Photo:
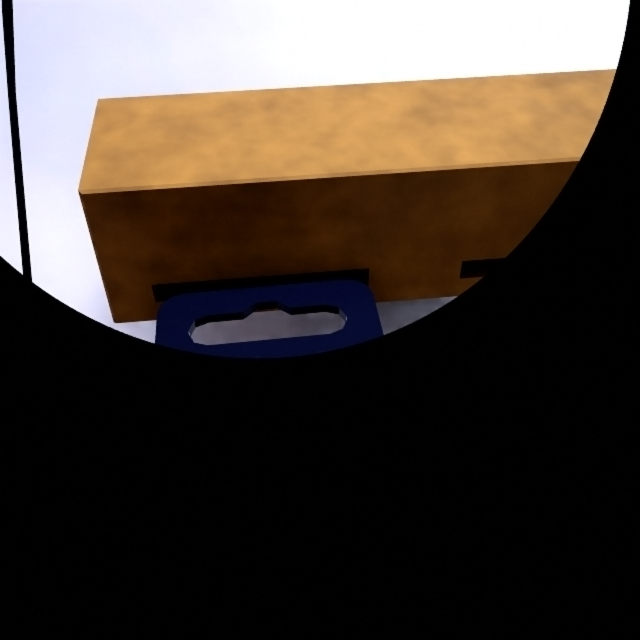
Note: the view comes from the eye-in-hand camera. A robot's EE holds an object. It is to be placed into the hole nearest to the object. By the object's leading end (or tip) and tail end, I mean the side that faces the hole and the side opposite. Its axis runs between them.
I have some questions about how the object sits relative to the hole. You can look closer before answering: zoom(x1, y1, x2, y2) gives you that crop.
zoom(60, 120, 430, 490)
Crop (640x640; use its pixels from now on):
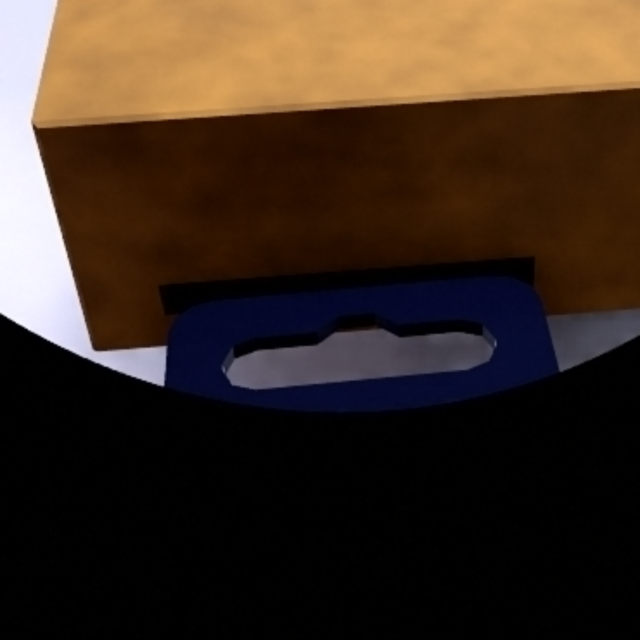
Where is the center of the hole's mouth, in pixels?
(349, 286)
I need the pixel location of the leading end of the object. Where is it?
(354, 293)
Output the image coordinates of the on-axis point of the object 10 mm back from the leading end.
(359, 353)
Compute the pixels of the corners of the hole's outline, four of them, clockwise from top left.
(158, 285), (535, 256), (533, 286), (164, 315)
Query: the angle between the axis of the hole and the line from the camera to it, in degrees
41
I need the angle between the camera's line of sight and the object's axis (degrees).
40
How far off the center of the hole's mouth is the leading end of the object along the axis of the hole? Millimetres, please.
5.4 mm
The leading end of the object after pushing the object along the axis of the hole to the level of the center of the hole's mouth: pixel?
(351, 263)
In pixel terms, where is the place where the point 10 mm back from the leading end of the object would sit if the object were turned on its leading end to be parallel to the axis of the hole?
(359, 354)
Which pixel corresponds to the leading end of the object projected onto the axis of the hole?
(352, 316)
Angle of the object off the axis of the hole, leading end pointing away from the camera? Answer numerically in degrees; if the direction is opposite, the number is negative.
1
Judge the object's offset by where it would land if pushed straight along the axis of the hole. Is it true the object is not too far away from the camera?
Yes
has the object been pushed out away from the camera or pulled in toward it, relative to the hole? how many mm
pulled in toward the camera, 3.5 mm
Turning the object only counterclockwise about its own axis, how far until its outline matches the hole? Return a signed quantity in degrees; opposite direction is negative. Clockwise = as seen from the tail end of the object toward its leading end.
-1
